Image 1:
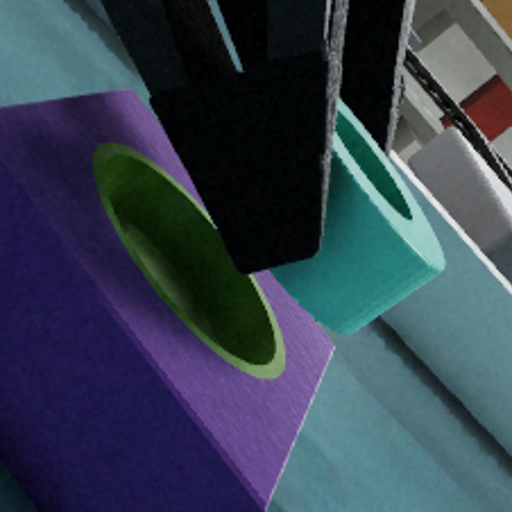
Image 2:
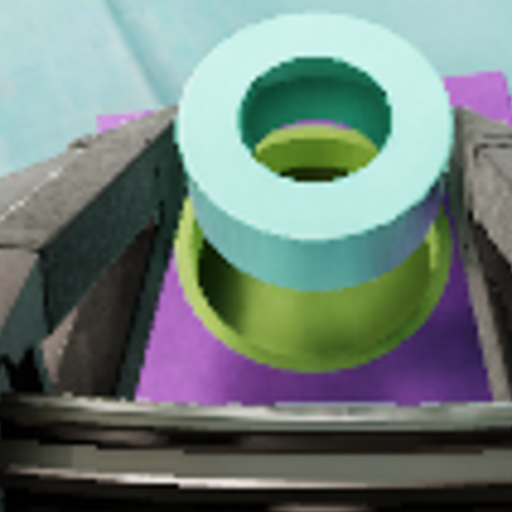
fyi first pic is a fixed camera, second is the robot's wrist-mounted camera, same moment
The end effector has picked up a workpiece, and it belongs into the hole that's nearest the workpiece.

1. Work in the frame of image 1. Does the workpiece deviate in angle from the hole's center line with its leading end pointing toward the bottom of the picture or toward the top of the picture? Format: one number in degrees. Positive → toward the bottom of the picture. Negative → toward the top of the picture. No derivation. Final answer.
-2

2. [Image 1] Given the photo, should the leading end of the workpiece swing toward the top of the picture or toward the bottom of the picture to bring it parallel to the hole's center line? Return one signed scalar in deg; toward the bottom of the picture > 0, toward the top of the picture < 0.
2

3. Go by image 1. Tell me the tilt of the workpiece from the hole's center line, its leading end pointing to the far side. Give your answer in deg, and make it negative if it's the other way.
1

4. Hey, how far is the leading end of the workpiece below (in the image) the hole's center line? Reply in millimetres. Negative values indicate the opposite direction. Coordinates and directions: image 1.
5

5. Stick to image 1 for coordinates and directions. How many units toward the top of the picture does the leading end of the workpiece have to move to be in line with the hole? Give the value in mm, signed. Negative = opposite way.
5
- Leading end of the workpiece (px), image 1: [277, 226]
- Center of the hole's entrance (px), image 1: [192, 256]
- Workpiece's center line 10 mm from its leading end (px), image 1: [324, 191]
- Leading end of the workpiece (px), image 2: [316, 178]
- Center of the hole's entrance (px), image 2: [313, 242]
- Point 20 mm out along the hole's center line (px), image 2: [310, 192]
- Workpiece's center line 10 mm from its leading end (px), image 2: [315, 147]
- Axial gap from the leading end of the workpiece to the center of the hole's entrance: 15 mm
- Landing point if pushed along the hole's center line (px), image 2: [317, 217]
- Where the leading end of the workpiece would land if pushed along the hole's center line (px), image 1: [208, 280]
